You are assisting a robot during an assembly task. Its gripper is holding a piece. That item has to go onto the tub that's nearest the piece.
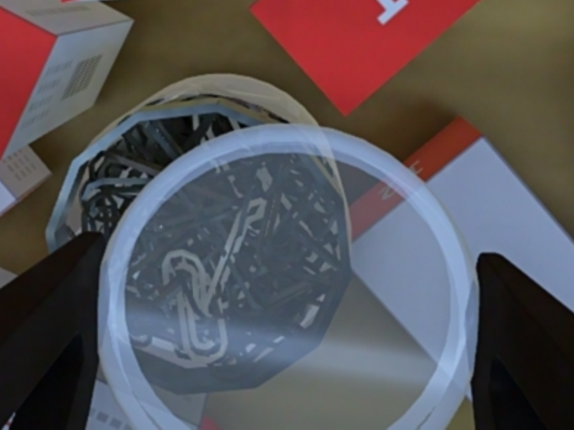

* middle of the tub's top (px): [197, 255]
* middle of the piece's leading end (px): [286, 304]
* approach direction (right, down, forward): [0.04, -0.19, 0.98]
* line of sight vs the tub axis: 21°
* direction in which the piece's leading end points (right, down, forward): [0.04, -0.08, 1.00]
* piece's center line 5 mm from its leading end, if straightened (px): [285, 318]
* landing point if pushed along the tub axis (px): [286, 289]
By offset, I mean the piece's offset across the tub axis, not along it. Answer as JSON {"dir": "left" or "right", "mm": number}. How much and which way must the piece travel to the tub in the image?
{"dir": "left", "mm": 15.0}
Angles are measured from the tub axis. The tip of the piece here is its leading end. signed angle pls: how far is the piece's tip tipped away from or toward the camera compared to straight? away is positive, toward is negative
+6°
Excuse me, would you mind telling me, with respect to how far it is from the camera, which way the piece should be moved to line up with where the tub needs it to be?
Nearer the camera
